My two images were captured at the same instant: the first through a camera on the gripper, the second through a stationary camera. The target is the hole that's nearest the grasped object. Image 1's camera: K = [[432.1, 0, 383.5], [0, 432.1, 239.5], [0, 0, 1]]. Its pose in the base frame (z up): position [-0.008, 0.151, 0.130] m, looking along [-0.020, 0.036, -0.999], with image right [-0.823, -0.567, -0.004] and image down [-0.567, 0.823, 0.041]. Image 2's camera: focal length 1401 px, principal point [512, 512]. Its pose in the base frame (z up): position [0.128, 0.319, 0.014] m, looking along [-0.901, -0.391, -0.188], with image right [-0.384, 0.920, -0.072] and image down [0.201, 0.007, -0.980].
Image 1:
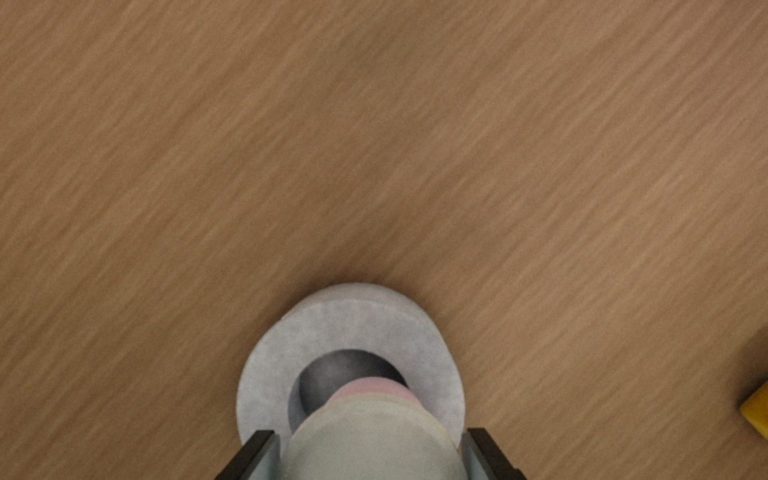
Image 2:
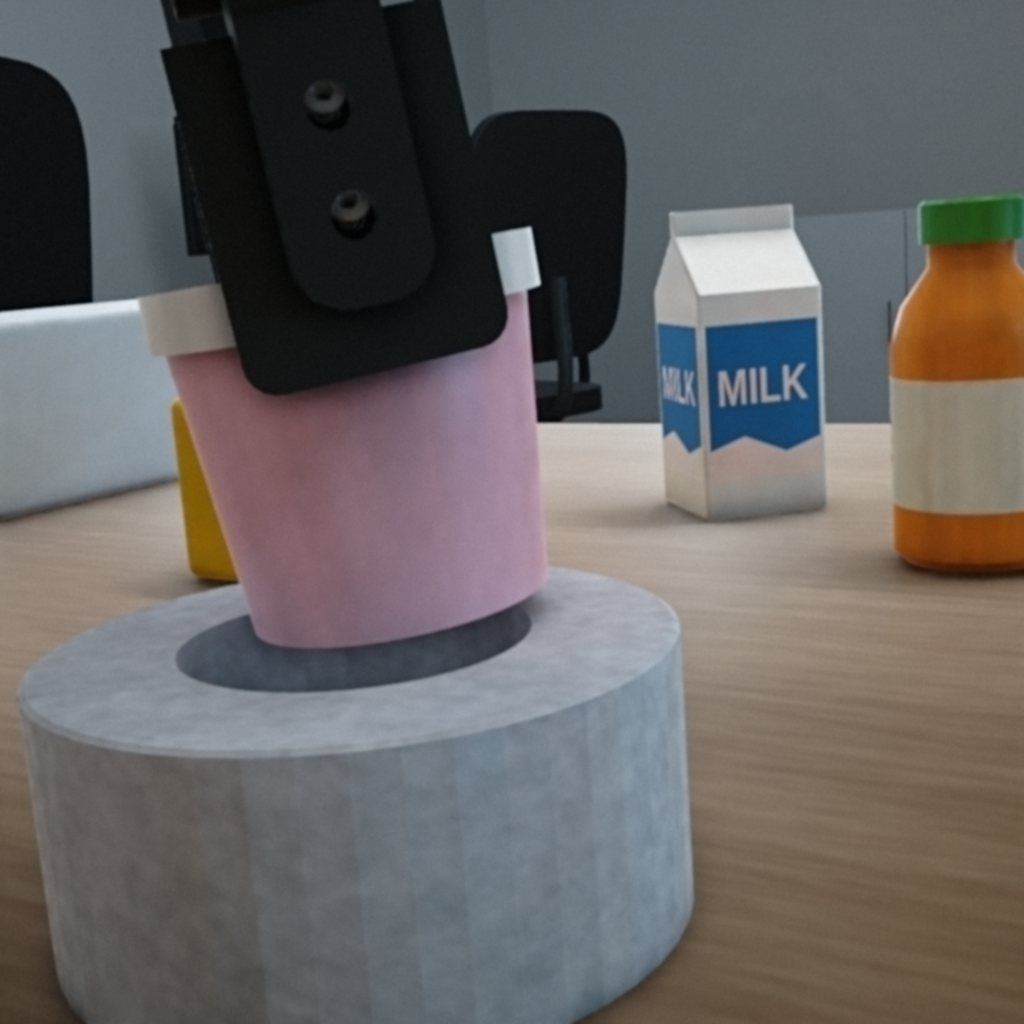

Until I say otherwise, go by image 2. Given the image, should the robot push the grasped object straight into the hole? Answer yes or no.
No. Swing the grasped object's back end 6 deg right, pivoting on its leading end. Move the grasped object 7.3 mm left and 10.0 mm closer to the camera. Then slide it straight in.
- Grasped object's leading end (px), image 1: [373, 433]
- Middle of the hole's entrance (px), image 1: [350, 410]
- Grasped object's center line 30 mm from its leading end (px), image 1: [371, 469]
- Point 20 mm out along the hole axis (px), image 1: [345, 435]
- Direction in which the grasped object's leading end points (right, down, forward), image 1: [-0.01, 0.06, 1.00]
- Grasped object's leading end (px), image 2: [402, 598]
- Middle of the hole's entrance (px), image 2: [355, 635]
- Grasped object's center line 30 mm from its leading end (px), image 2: [363, 400]
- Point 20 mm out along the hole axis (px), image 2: [342, 497]
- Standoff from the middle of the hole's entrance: 2.3 mm
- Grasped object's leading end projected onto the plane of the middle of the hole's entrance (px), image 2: [403, 613]
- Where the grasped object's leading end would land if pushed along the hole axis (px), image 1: [373, 430]

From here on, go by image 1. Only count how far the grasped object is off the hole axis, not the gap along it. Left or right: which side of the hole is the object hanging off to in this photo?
right

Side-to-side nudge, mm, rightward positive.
-10.2 mm
